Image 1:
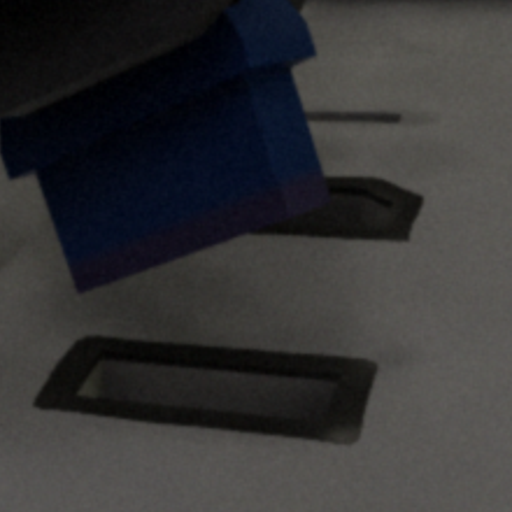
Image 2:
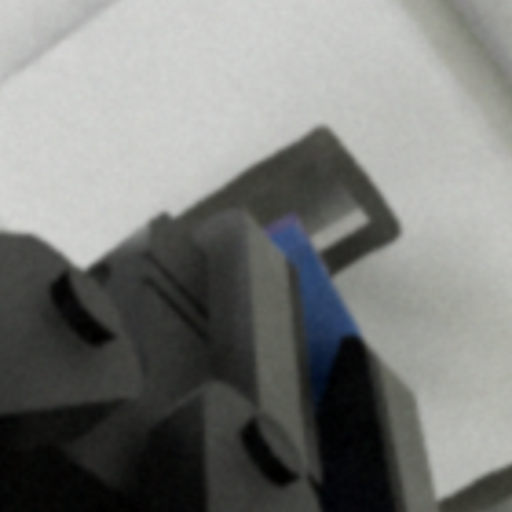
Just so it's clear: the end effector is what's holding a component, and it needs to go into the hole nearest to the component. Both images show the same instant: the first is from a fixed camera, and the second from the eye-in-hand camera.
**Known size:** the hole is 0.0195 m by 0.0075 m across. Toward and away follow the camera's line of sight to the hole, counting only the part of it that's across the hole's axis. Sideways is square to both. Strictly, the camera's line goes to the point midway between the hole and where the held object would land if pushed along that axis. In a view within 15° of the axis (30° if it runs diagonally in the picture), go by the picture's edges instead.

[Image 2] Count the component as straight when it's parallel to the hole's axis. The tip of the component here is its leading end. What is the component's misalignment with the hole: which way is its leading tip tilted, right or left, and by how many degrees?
Left, 20 degrees
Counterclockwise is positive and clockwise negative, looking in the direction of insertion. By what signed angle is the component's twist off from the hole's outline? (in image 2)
-13°
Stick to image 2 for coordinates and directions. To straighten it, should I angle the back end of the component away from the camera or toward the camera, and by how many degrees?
Away from the camera, 20 degrees
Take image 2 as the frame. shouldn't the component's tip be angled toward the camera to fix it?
yes
